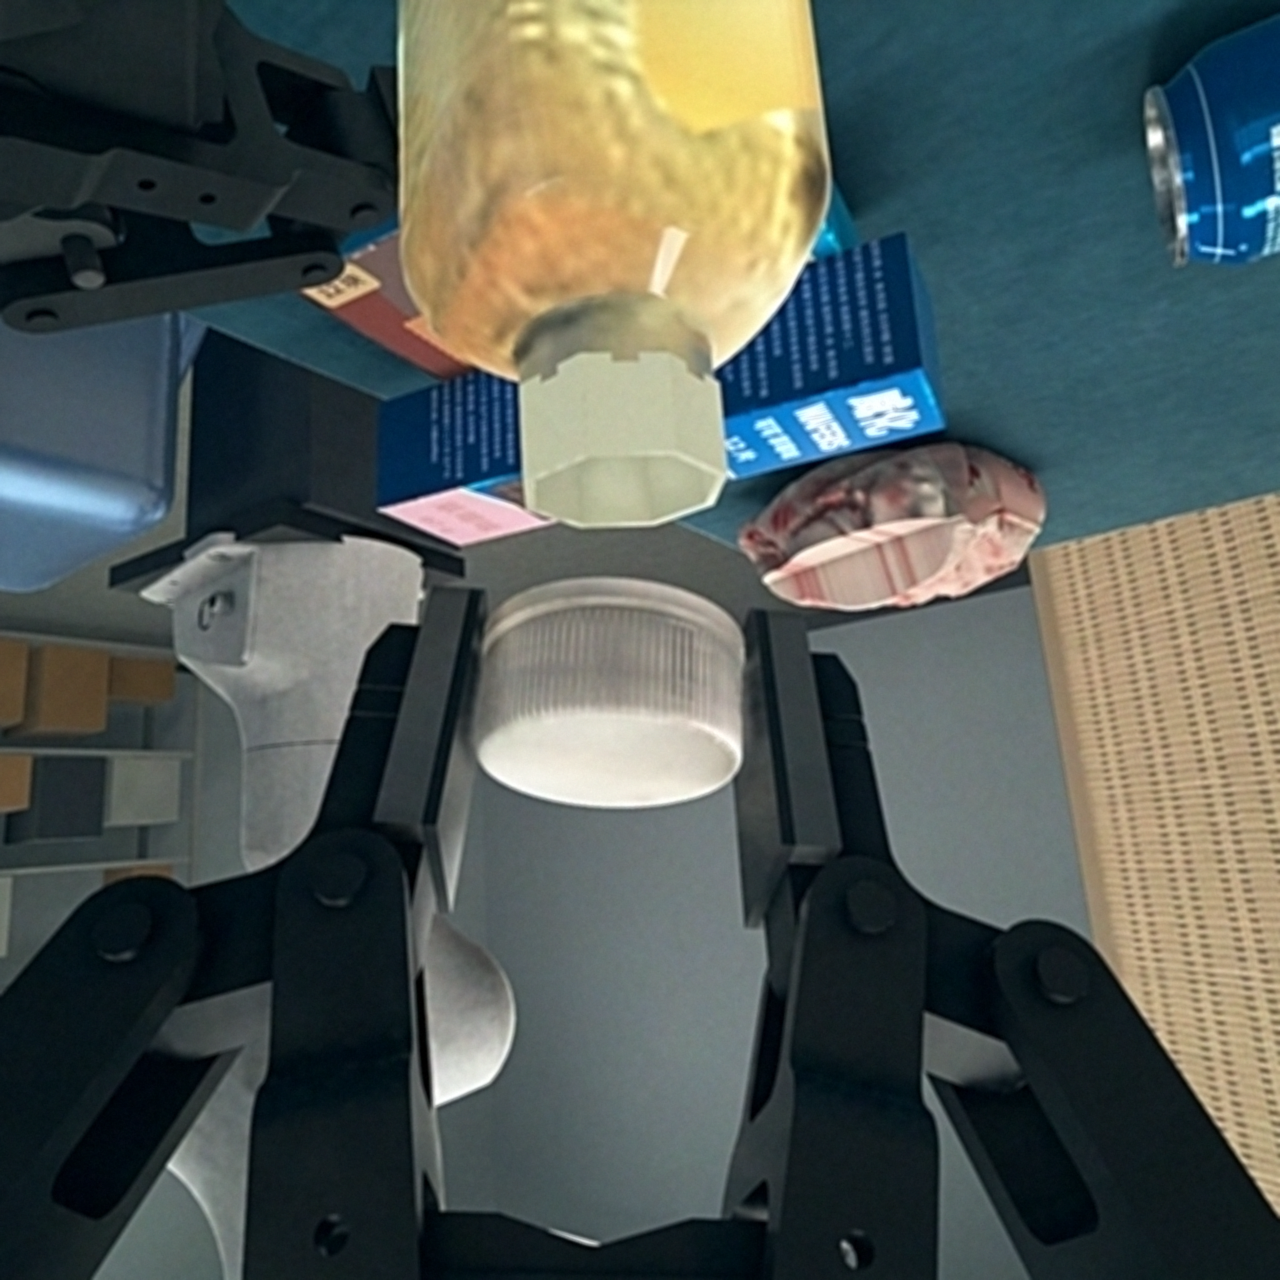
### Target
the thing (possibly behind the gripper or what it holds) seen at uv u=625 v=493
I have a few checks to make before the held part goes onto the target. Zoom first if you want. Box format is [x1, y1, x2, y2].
[370, 350, 940, 920]
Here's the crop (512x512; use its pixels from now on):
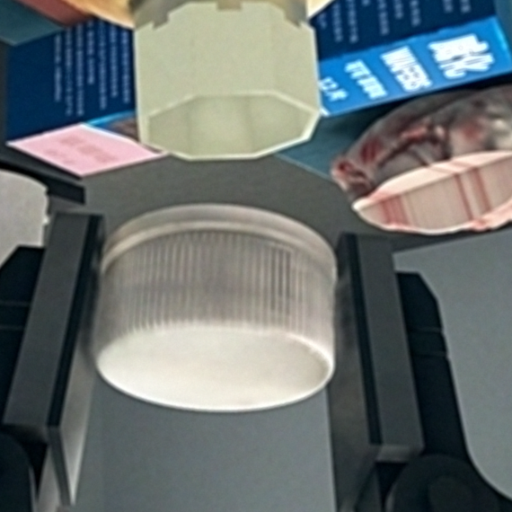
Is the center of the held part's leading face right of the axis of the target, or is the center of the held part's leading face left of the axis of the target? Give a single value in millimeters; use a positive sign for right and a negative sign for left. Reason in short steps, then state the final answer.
Leading end at x=218, y=267, target at x=229, y=128
Gap along the axis ≈ 23.1 mm
Pushed straight on, it lands at x=209, y=130
Its miss has a component of 19.4 px left
Scale that way ≈ 6.09 px/mm
Offset = 19.4 / 6.09 = 3.2 mm
Final answer: -3.2
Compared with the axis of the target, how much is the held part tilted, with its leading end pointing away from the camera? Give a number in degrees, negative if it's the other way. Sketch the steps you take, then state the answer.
If it were straight, the held part would be seen about 78° from end-on
It's seen about 61° from end-on
Its rear end leans 78 - 61 = 17° toward the camera, so its leading end points away from the camera
Final answer: 17
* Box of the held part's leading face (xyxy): [101, 203, 335, 317]
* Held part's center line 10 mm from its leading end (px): x=216, y=324
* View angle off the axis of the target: 68°
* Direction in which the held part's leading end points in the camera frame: [0.02, -0.87, 0.49]
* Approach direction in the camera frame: [-0.07, -0.97, 0.21]
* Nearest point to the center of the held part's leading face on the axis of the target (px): x=238, y=265
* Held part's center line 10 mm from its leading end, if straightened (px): x=222, y=330
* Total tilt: 18°
